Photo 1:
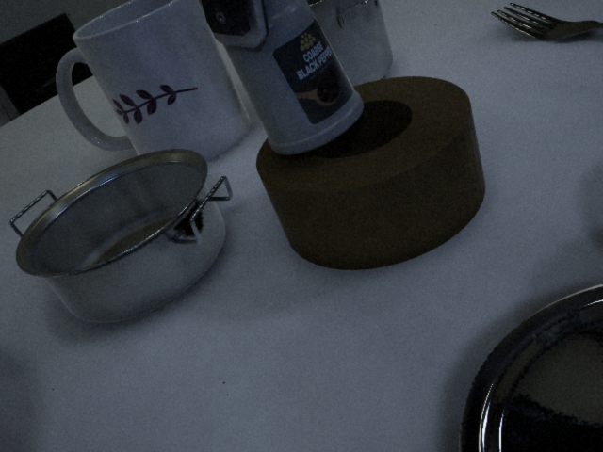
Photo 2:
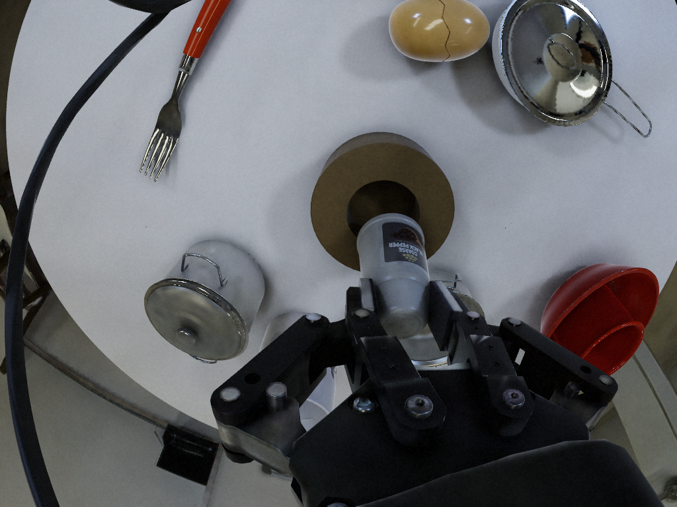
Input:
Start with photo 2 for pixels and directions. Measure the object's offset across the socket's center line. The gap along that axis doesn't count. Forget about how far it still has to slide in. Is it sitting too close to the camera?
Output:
No

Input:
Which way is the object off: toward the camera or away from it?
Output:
Away from the camera, 16.9 mm.

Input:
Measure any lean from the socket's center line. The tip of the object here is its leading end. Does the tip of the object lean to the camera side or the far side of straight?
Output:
It leans to the camera side, by 7°.

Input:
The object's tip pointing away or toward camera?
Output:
toward

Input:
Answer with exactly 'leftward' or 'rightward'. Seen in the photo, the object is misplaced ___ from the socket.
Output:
rightward

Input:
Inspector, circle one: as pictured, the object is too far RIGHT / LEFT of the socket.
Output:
Right
